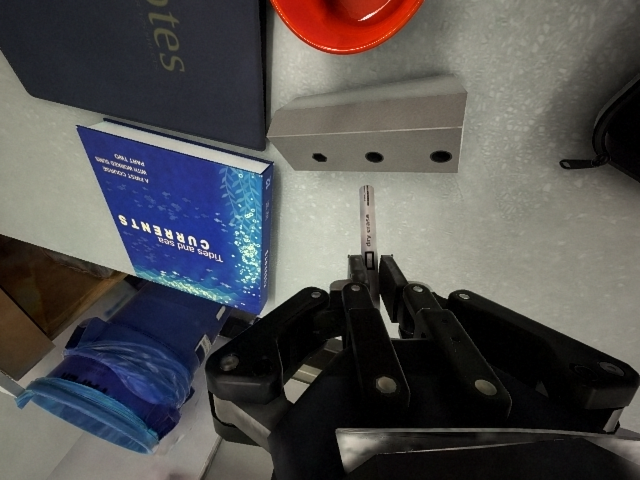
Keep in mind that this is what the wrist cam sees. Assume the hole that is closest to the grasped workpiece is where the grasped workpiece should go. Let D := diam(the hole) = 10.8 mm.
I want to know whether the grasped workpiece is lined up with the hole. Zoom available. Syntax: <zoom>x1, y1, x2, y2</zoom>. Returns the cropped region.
<zoom>300, 150, 410, 260</zoom>
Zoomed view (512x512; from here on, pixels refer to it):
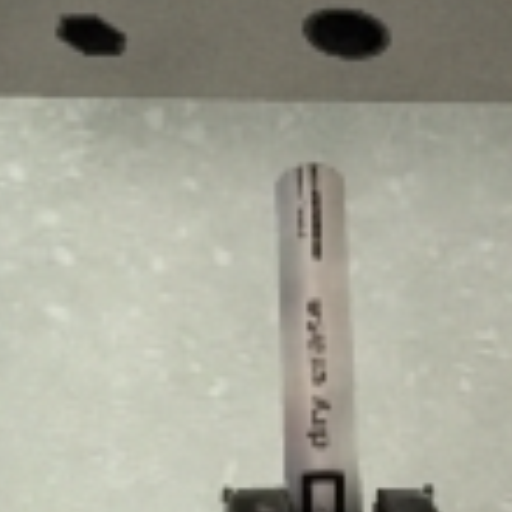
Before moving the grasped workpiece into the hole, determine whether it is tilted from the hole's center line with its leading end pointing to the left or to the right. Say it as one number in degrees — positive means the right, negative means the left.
-13
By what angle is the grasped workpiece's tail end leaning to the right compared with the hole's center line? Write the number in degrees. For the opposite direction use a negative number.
13
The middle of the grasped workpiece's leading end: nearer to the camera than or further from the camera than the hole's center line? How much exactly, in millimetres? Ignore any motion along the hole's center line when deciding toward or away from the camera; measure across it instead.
2 mm further
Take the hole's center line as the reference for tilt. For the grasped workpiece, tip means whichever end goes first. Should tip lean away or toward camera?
toward
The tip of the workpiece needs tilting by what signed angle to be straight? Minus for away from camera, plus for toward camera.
+6°
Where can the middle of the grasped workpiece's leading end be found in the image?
[309, 180]
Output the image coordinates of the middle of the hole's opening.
[345, 34]
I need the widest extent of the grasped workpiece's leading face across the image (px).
69
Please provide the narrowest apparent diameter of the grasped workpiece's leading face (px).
36
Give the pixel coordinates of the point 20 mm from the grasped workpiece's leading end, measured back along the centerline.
[314, 301]
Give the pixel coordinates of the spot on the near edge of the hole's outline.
[350, 13]
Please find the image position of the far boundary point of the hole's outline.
[341, 53]
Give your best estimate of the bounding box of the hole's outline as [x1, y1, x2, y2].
[310, 12, 381, 54]
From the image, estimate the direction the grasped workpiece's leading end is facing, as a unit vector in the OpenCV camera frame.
[0.02, -0.93, 0.36]
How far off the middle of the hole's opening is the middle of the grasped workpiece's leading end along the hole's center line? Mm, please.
24 mm
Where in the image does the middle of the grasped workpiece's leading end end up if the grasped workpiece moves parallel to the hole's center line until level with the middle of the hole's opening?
[342, 40]
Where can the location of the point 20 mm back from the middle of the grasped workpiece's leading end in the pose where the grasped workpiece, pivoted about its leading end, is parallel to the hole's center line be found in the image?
[280, 302]
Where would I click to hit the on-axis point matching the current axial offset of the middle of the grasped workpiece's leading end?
[312, 174]
